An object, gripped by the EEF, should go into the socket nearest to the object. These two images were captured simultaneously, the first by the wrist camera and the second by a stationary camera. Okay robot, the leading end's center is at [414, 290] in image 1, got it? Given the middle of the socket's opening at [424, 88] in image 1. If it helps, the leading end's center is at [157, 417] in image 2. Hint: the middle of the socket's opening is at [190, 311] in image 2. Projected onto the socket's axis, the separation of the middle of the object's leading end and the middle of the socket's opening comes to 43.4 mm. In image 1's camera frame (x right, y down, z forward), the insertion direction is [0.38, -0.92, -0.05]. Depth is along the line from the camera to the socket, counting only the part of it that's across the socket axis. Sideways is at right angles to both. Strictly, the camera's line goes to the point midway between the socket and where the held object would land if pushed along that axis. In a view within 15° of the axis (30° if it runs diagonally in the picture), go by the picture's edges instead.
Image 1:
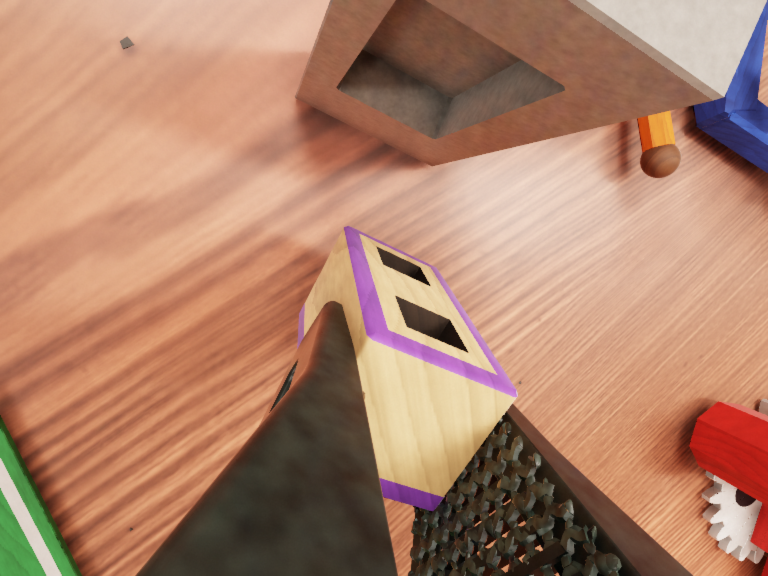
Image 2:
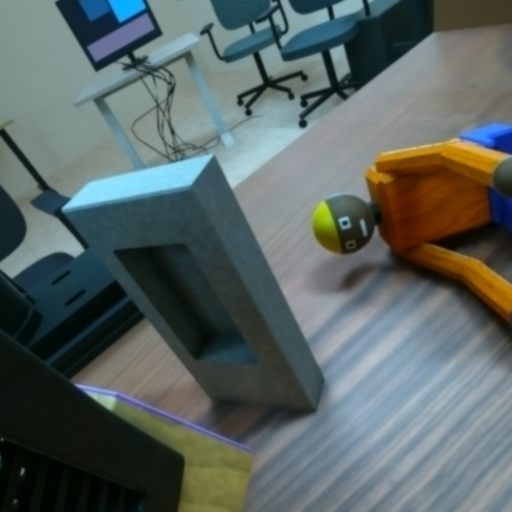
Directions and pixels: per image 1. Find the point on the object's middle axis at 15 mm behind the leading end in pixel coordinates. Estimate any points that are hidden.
[384, 342]
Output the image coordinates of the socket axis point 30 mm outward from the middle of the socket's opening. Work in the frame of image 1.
[374, 211]
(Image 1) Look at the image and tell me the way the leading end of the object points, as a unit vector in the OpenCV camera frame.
[0.47, -0.83, -0.30]
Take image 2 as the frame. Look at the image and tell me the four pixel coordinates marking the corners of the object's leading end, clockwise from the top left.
[30, 374], [118, 392], [257, 451], [180, 432]
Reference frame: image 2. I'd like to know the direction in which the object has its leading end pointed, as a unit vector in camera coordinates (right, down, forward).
[0.25, -0.85, 0.47]
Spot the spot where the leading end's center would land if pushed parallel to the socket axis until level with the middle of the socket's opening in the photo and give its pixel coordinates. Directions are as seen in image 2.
[216, 301]
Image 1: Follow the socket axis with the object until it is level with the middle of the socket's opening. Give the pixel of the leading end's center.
[488, 113]
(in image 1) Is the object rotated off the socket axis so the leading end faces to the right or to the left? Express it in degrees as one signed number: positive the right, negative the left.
7
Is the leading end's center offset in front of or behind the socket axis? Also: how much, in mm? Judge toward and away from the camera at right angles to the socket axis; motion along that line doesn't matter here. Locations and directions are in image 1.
0.9 mm in front
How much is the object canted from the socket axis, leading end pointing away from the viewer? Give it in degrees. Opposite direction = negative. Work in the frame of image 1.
-15
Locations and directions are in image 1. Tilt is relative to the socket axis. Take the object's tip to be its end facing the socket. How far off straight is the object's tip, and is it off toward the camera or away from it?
15°, toward the camera
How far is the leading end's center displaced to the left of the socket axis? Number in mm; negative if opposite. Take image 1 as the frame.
-15.6
